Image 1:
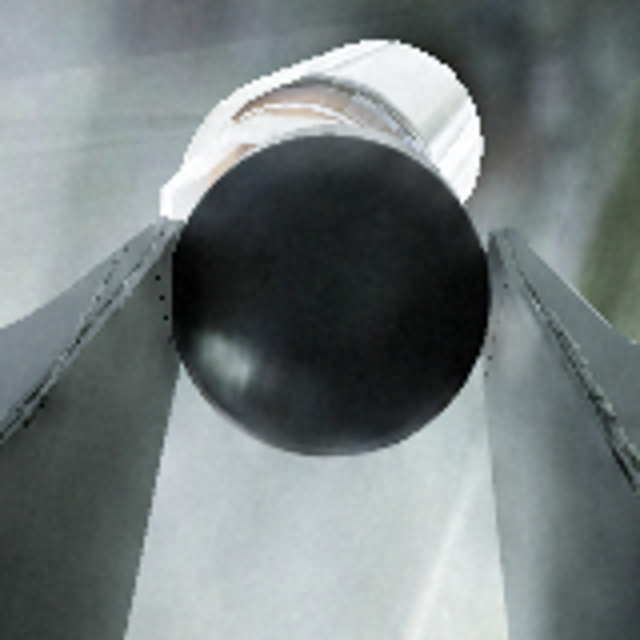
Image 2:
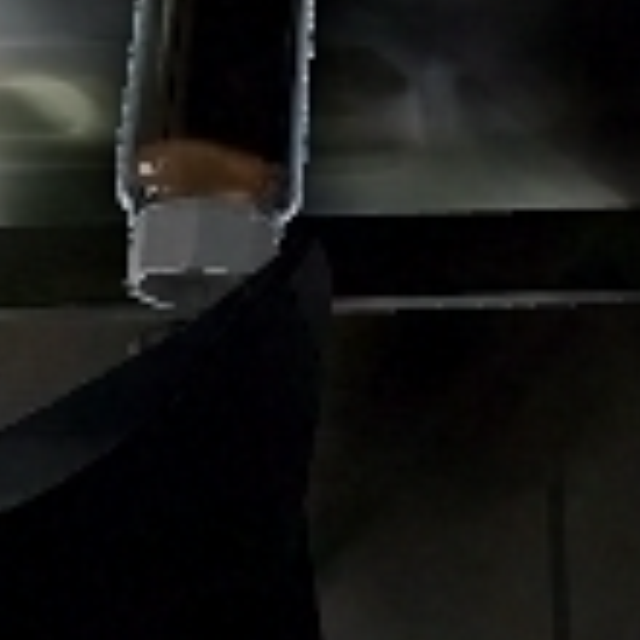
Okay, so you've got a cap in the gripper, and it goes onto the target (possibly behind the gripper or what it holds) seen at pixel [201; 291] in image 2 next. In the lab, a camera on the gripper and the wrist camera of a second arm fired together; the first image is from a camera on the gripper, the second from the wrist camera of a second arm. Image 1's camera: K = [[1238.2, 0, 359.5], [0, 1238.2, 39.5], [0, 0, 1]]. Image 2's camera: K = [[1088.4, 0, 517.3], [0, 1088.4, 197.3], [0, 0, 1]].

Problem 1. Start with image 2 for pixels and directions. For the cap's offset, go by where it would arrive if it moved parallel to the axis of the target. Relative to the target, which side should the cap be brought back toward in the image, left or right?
Left
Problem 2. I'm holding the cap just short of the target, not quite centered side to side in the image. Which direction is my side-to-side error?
Rightward.
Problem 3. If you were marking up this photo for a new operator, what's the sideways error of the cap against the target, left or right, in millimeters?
Right, 4 mm
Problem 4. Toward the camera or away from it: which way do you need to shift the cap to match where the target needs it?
Toward
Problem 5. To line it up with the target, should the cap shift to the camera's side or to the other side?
the camera's side
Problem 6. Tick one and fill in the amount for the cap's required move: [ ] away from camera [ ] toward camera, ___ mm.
Toward camera, 10 mm
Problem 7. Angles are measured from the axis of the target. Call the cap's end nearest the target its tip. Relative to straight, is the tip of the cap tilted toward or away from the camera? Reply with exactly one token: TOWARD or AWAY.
TOWARD
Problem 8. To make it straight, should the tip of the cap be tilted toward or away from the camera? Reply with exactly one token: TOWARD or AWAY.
AWAY
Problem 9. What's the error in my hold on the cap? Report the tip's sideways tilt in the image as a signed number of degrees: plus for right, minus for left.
-10°
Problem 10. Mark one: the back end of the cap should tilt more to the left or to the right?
left
